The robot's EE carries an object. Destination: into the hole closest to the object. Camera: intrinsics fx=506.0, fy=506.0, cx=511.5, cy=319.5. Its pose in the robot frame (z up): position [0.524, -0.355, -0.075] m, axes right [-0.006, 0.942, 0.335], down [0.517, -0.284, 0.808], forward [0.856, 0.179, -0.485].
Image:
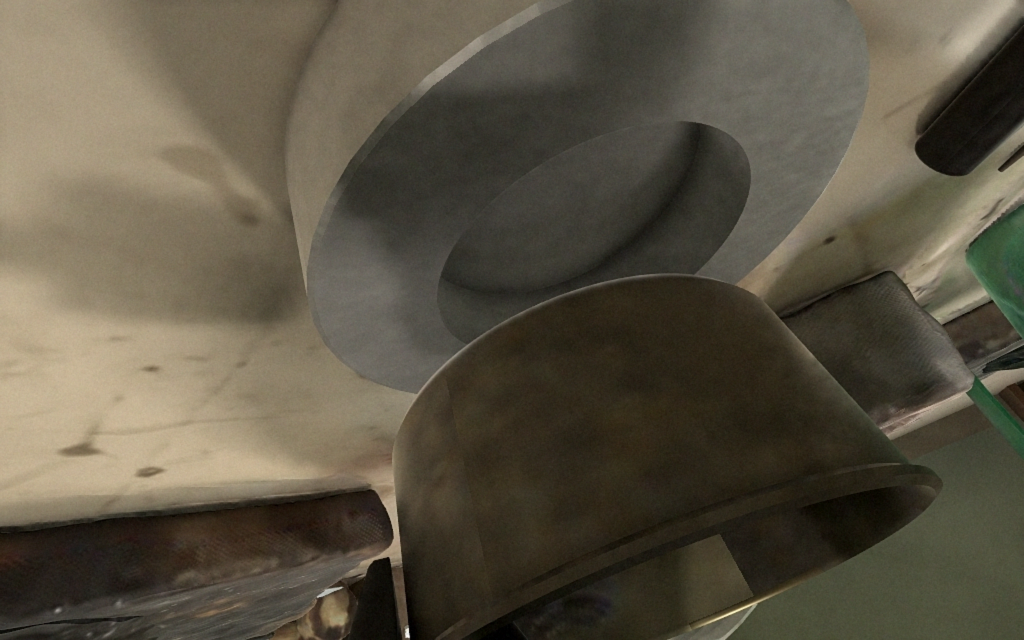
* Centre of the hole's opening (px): [595, 264]
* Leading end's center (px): [585, 409]
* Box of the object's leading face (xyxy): [397, 267, 759, 497]
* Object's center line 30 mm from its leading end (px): [648, 555]
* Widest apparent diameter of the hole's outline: 347 px
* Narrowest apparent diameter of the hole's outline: 179 px
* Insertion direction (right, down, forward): [-0.34, -0.81, 0.49]
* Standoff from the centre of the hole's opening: 34.9 mm
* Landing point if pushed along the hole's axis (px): [526, 280]

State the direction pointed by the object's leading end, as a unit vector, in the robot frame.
[0.17, 0.06, -0.98]

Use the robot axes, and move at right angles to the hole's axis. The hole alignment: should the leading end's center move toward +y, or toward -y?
+y

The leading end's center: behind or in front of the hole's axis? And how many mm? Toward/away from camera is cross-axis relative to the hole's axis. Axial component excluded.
In front, 8.0 mm

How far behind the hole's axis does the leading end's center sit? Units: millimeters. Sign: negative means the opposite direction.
-8.0

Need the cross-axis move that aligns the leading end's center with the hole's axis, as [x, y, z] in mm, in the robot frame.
[1.6, 18.7, 0.0]

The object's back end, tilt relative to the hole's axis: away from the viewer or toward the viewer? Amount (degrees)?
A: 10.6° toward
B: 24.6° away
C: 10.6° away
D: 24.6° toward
A
